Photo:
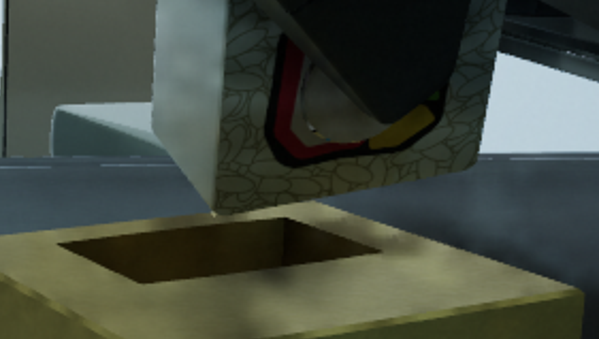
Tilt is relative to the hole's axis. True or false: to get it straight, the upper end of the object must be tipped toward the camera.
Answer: False
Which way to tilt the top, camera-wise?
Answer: Away from the camera.
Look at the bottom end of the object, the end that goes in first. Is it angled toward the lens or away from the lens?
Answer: away
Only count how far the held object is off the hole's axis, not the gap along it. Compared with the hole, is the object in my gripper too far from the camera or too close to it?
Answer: It's too far from the camera.
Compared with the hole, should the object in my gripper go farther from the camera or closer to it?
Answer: It should go closer to the camera.
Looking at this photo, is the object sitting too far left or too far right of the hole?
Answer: It's sitting too far right.
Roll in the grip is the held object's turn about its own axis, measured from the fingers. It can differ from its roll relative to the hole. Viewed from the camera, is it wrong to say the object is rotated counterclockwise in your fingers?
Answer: Yes
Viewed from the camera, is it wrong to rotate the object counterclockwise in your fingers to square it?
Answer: No
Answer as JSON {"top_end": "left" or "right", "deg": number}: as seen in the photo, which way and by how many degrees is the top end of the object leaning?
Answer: {"top_end": "right", "deg": 2}
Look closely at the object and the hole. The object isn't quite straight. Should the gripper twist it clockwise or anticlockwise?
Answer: anticlockwise
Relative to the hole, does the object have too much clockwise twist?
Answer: Yes.
